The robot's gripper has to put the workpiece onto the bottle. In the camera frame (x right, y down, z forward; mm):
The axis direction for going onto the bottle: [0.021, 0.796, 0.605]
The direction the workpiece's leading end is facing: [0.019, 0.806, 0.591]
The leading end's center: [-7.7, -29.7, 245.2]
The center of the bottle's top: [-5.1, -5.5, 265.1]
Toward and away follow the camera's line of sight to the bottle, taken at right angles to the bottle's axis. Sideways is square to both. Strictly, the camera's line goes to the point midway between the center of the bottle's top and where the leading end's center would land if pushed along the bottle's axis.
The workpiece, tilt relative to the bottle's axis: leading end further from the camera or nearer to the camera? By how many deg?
Nearer, 1°
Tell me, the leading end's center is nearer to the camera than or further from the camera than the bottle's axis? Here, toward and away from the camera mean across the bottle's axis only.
Nearer
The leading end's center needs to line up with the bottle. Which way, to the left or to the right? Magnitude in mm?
Right, 2 mm
